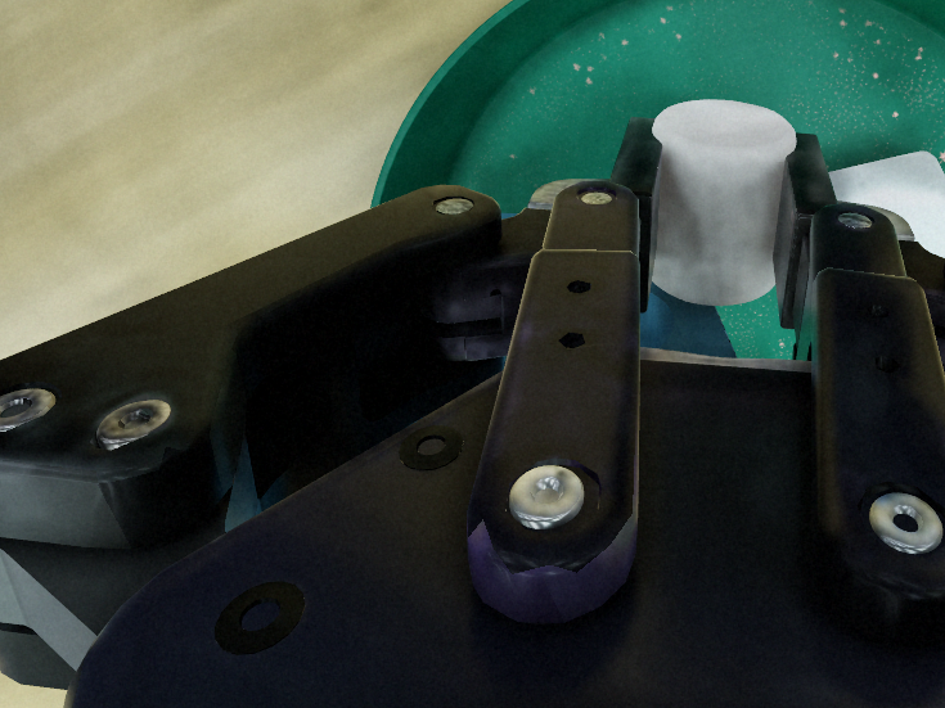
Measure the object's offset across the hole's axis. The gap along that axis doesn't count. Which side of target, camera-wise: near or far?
Far.
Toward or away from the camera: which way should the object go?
Toward the camera
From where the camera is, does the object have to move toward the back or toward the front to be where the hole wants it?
front
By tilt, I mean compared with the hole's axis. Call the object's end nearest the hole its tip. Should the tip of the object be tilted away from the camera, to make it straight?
No
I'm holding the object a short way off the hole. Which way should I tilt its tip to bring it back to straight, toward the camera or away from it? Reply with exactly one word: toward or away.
toward
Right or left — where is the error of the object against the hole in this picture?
Right
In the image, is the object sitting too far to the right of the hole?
Yes
